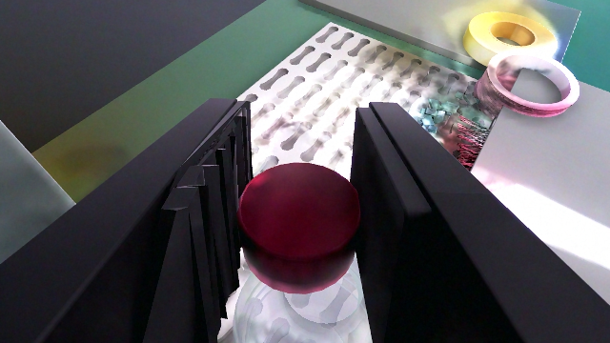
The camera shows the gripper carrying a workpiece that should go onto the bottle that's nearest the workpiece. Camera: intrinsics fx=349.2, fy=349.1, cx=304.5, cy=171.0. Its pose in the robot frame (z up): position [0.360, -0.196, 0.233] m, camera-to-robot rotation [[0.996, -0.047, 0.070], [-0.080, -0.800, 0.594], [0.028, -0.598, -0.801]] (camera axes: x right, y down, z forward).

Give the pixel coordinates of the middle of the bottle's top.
(323, 279)
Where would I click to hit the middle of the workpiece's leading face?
(299, 242)
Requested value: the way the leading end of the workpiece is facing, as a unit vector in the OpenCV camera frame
[-0.02, 0.69, 0.72]
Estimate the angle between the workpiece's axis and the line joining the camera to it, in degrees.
32.3 degrees
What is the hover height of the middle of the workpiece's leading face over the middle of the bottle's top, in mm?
18.3 mm
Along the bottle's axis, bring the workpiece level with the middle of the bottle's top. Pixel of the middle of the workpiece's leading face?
(298, 271)
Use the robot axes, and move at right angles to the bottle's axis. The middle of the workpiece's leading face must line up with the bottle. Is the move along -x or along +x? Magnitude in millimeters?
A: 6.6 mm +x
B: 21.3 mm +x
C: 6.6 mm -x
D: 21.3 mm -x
A
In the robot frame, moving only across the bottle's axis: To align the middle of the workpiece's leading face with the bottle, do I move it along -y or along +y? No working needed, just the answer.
-y
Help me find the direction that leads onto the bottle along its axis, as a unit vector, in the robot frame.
[0.00, 0.00, -1.00]
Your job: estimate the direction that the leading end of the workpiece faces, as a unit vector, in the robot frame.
[-0.01, -0.12, -0.99]
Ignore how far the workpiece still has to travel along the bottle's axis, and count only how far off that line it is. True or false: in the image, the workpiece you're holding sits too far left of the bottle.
True
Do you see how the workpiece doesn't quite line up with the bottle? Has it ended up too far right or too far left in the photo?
It's ended up too far left.
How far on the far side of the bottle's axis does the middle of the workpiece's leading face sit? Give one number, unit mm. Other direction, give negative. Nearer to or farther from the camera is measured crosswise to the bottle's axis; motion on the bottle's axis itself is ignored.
1.2
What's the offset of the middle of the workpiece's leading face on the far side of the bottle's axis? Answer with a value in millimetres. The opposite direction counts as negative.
1.2
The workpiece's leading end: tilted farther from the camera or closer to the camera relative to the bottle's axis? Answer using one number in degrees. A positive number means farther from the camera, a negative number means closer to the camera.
-7.0
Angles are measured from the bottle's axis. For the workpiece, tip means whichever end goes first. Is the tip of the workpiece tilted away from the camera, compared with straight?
No
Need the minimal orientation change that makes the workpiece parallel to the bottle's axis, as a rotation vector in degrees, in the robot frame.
[7, 0, 0]
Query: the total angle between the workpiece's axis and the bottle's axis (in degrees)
7.1 degrees
